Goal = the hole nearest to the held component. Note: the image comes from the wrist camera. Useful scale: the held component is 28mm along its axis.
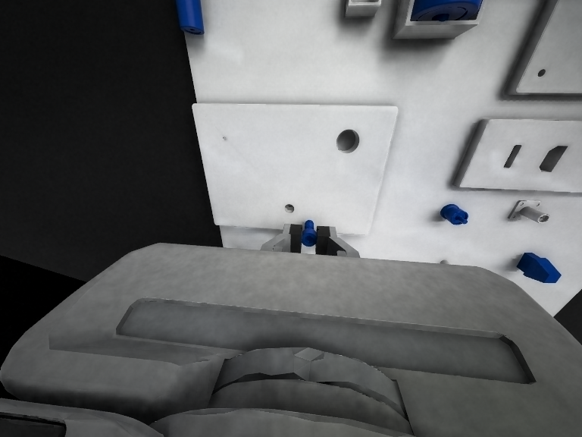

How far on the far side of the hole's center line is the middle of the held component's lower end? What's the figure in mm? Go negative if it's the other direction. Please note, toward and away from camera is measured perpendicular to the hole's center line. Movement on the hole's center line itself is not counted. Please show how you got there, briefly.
Leading end at x=309, y=223, hole at x=289, y=208
Gap along the axis ≈ 6.0 mm
Pushed straight in, it lands at x=309, y=220
Its miss has a component of 9.0 px away from the camera
Scale that way ≈ 0.97 px/mm
Offset = 9.0 / 0.97 = 9.3 mm
Answer: +9.3

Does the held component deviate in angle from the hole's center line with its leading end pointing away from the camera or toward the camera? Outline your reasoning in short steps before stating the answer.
If it were straight, the held component would be seen about 29° from end-on
It's seen about 26° from end-on
Its rear end leans 29 - 26 = 3° toward the camera, so its leading end points away from the camera
Answer: Away

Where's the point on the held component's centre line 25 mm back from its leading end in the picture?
x=309, y=237

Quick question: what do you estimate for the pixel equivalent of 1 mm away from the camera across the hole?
1.0

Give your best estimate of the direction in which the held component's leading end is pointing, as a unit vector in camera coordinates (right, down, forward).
[0.10, -0.41, 0.91]

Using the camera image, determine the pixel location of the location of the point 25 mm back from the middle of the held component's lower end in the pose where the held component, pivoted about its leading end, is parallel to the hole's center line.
x=308, y=239

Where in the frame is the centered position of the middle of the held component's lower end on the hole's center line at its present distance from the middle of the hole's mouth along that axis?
x=288, y=211

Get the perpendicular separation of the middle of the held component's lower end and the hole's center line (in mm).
22.1 mm
